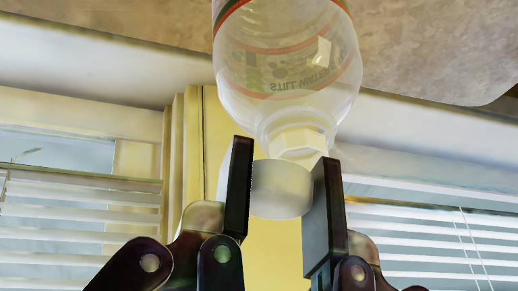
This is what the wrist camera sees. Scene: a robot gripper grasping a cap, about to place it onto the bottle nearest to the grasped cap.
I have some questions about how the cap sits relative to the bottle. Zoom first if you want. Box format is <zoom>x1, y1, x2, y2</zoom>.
<zoom>160, 70, 340, 250</zoom>
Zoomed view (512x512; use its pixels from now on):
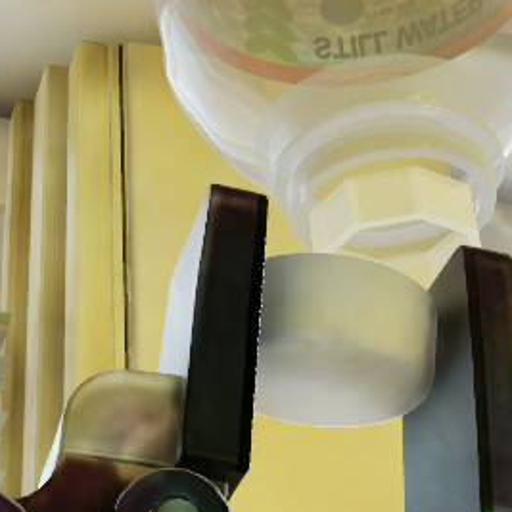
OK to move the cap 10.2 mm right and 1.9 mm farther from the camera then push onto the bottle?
Not yet. Swing the cap's back end 9.2° right, pivoting on its leading end. Then make that move, and guide it straight on.
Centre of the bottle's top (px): (400, 263)
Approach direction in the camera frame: [-0.07, -0.81, 0.58]
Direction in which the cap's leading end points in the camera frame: [0.09, -0.84, 0.54]
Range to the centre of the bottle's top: 16.7 cm
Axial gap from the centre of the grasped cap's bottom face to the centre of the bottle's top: 6.6 mm
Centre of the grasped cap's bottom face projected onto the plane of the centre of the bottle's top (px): (321, 264)
